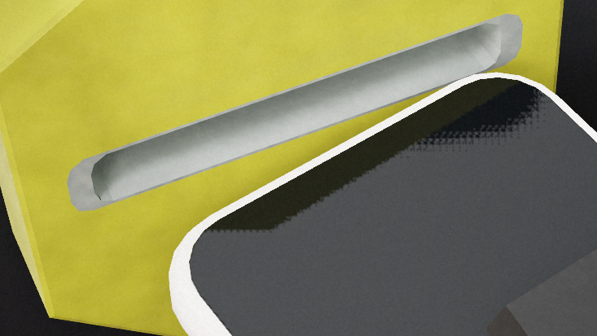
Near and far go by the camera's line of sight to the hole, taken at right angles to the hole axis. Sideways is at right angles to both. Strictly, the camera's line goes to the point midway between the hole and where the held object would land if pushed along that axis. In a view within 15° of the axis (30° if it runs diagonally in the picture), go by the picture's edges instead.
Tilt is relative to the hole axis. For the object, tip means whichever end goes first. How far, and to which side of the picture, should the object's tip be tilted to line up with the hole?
8° to the right

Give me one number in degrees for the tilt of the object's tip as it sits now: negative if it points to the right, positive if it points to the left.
+8°

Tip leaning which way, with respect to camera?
Toward the camera.

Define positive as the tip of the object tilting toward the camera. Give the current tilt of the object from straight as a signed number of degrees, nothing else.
11
